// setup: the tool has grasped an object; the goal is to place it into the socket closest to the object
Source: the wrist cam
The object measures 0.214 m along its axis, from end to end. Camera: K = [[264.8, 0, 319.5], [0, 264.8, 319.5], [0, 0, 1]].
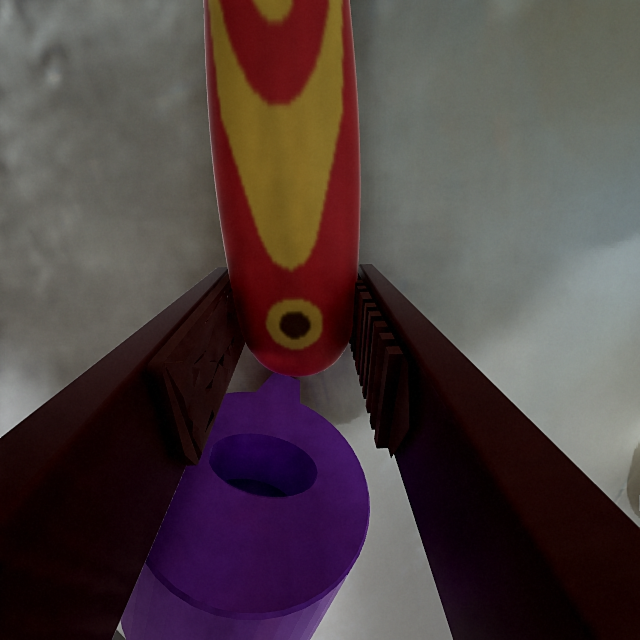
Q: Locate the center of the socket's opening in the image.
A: [265, 461]
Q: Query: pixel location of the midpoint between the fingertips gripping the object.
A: [297, 303]
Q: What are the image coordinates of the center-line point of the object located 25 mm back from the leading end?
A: [295, 289]
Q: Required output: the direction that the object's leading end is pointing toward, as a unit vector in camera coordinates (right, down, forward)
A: [0.03, 0.93, 0.38]
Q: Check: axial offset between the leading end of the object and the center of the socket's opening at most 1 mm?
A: No
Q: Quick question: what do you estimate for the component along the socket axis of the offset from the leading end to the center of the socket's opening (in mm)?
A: 27
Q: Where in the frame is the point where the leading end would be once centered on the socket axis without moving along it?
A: [290, 387]
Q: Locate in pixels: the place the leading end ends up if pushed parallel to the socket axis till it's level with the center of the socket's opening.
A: [276, 441]
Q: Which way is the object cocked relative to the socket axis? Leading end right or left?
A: Right
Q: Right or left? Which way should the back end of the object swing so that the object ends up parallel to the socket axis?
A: Right
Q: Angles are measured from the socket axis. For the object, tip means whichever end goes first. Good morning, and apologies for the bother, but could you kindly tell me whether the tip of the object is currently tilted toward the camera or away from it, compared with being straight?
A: Away
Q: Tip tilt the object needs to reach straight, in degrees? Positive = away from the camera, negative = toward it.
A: -5°
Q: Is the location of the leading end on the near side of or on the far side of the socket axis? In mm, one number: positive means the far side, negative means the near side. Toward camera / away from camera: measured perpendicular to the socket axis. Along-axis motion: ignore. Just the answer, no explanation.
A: +9
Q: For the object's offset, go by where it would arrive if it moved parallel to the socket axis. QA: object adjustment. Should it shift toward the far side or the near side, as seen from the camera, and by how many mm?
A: Near side, 9 mm
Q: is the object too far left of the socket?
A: no
